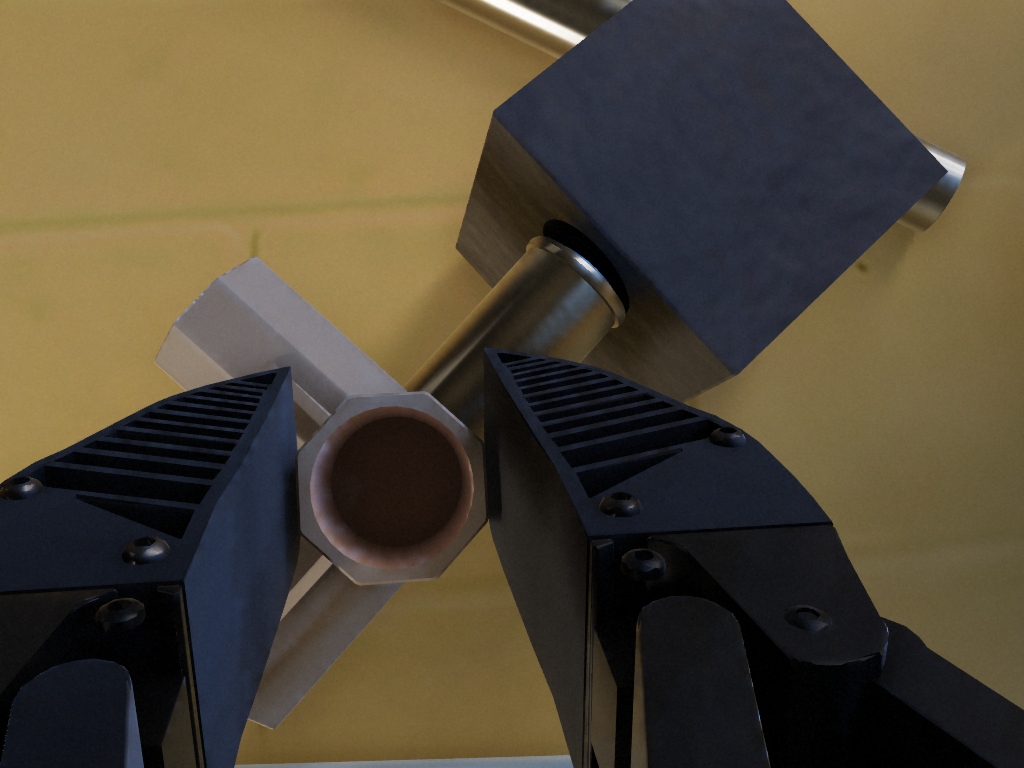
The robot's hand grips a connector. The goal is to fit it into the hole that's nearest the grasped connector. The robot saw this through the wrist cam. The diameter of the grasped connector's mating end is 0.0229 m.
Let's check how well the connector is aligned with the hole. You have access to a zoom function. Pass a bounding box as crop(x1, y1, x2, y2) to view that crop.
crop(200, 130, 740, 670)
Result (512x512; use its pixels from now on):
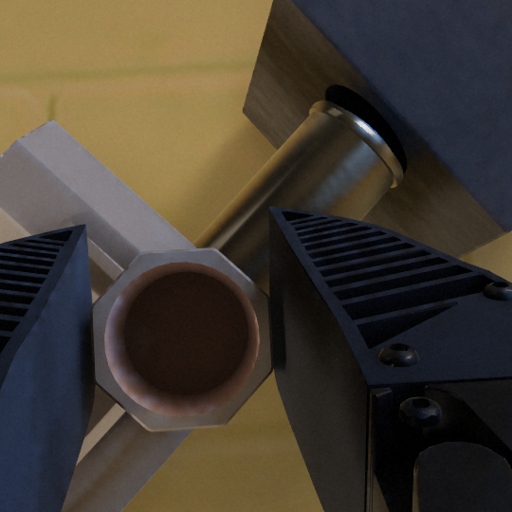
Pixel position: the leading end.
(368, 130)
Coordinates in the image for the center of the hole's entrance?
(365, 131)
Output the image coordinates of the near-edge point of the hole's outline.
(382, 116)
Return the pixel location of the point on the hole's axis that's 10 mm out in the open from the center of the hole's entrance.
(330, 161)
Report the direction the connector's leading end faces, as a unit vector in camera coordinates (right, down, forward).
[0.66, -0.74, 0.12]
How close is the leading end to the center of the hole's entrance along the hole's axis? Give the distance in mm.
2.7 mm
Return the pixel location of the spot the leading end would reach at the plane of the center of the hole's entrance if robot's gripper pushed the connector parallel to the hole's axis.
(378, 122)
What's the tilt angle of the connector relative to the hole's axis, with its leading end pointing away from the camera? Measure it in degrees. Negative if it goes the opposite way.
-6
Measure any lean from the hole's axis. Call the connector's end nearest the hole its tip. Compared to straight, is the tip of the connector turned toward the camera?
Yes
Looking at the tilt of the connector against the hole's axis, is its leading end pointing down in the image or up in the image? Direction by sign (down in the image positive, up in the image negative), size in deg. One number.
-7
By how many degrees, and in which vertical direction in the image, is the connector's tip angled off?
7° up
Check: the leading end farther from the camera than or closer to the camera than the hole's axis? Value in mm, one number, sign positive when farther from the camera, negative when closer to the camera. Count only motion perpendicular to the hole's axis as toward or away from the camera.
-8.5
